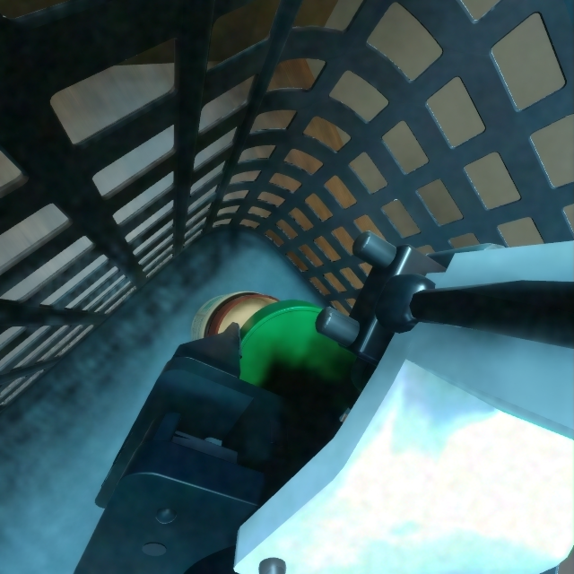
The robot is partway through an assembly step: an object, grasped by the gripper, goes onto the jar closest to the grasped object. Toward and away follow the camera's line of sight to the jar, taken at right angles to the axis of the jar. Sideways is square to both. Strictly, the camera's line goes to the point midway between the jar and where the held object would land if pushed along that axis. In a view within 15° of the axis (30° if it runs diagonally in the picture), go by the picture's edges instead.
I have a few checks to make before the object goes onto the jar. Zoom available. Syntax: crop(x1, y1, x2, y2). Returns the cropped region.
crop(180, 270, 390, 480)
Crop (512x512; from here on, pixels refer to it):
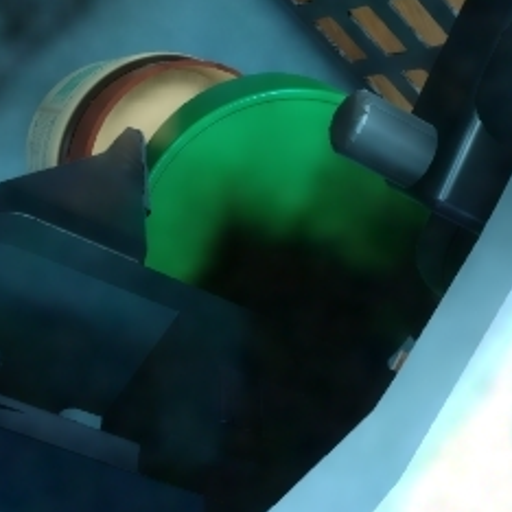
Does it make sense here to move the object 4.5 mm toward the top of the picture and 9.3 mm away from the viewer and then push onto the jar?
No. That move goes the wrong way. Tilt the object's rear end 14 degrees toward the top of the picture and 12 degrees away from the viewer, pivoting on its leading end. Shift the object 4.5 mm toward the top of the picture and 9.3 mm toward the viewer. Then slide it straight on.
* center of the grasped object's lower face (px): (269, 215)
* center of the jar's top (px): (194, 170)
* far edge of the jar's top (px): (286, 201)
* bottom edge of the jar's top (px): (156, 284)
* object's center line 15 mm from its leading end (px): (285, 240)
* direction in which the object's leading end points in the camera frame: [-0.20, -0.07, 0.98]
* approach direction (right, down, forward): [-0.46, 0.07, 0.88]
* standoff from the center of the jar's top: 28.4 mm
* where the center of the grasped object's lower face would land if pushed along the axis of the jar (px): (219, 196)
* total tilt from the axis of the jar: 18 degrees
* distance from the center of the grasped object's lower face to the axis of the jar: 10.3 mm
